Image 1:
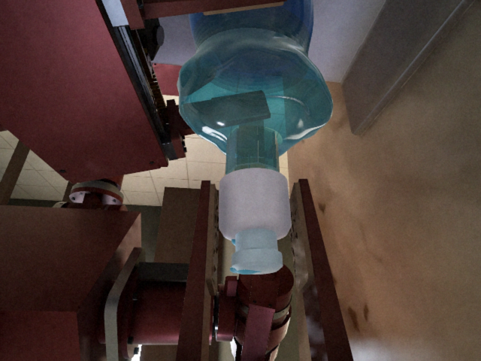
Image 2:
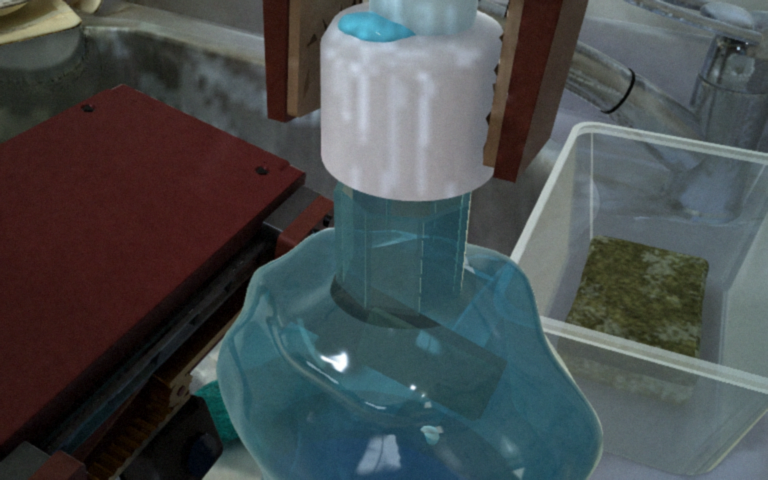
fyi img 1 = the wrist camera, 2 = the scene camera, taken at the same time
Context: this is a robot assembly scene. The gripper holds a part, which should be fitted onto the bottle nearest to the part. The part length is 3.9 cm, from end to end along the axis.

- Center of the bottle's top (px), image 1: (253, 176)
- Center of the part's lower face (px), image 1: (253, 185)
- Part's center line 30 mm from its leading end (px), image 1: (255, 251)
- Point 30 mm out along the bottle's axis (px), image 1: (253, 239)
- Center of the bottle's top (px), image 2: (404, 184)
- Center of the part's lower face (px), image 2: (409, 153)
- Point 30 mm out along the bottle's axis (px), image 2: (410, 18)
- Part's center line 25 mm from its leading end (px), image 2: (418, 13)
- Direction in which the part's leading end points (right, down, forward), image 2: [-0.04, 0.81, 0.58]
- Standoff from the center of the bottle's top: 5.4 mm
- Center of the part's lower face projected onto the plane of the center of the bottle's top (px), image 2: (408, 180)
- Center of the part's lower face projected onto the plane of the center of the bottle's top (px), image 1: (253, 174)
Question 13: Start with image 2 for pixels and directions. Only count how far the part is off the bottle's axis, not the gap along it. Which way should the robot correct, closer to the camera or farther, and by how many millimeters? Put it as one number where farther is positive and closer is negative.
-1.5 mm
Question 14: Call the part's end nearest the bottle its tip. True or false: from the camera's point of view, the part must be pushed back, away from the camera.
False
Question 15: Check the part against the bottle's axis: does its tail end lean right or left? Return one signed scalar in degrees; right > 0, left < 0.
1
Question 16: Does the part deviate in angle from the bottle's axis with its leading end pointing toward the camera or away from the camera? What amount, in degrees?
Away, 1 degree
